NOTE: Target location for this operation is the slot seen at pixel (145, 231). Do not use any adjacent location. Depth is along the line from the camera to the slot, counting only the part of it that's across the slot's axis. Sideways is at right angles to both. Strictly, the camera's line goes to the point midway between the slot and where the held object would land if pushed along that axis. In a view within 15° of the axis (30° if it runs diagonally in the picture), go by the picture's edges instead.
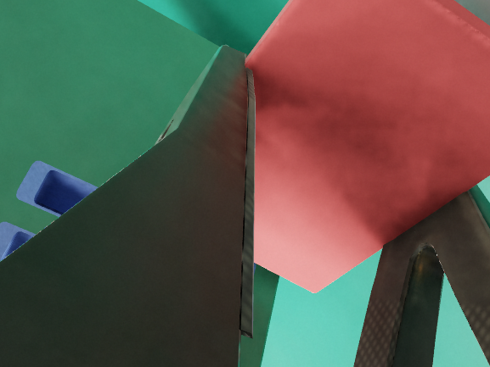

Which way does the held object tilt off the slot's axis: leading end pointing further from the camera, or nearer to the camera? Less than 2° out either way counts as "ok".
ok
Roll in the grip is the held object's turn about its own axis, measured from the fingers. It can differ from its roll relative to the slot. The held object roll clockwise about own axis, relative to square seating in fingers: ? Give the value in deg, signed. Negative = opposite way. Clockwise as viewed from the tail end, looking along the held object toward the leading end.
5
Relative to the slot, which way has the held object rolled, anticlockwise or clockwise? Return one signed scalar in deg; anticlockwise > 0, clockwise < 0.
-4
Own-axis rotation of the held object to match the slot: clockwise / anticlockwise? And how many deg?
Anticlockwise, 4°
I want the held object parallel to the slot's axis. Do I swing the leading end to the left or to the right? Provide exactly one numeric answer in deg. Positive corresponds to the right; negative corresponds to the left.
-1
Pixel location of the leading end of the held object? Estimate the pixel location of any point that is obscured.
[234, 244]
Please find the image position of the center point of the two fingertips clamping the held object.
[334, 131]
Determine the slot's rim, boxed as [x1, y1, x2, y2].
[31, 168, 244, 290]
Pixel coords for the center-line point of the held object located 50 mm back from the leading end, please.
[386, 102]
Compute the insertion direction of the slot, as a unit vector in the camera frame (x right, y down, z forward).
[-0.52, 0.49, 0.70]
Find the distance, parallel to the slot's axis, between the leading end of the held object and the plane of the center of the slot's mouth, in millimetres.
11 mm
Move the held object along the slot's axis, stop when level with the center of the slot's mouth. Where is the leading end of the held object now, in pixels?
[210, 265]
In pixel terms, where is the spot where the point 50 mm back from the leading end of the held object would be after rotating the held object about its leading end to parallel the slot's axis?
[388, 107]
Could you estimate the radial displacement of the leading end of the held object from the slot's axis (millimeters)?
15 mm
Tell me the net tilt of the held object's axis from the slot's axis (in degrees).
1°
